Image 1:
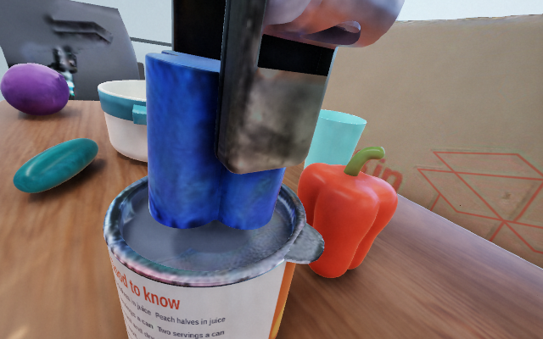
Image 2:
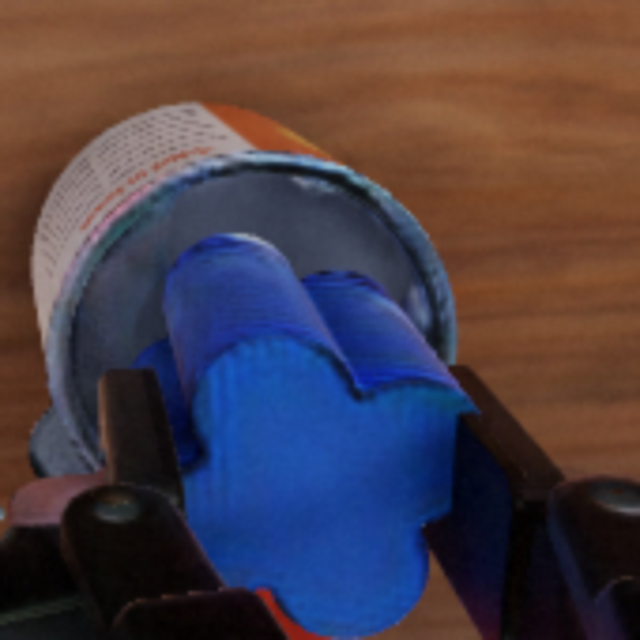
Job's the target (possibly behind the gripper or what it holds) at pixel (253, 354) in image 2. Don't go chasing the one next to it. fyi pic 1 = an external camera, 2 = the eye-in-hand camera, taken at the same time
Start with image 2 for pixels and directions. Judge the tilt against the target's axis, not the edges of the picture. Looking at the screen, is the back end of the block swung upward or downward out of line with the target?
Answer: downward

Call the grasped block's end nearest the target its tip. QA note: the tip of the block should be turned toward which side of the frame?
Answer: Left
